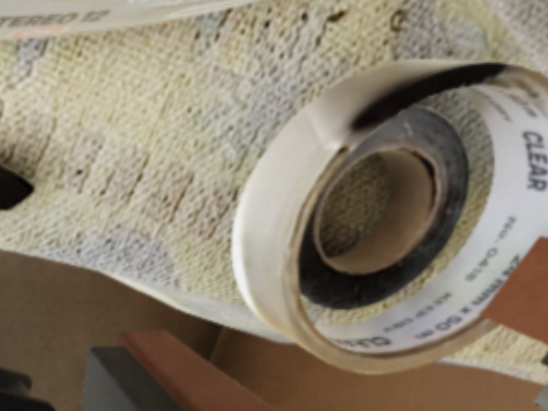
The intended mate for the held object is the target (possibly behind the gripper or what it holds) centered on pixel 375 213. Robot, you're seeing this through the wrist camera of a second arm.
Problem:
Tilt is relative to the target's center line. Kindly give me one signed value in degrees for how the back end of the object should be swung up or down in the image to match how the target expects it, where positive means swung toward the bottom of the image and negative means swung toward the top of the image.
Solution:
-3°
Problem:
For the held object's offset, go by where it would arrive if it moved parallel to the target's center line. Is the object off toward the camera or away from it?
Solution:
toward
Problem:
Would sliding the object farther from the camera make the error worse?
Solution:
No
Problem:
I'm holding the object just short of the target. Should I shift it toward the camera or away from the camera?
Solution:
I should shift it away from the camera.
